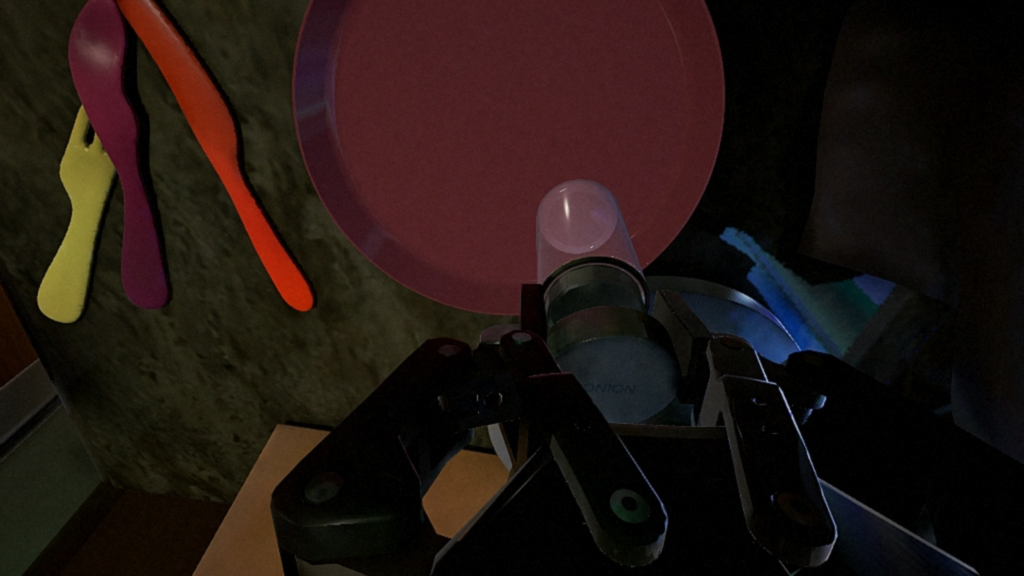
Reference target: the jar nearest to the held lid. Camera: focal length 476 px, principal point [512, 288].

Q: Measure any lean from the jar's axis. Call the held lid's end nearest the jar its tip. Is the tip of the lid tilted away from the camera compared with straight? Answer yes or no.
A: no
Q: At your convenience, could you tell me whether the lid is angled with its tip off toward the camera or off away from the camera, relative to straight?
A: Toward
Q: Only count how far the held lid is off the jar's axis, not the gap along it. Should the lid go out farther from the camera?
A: Yes
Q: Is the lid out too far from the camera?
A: No
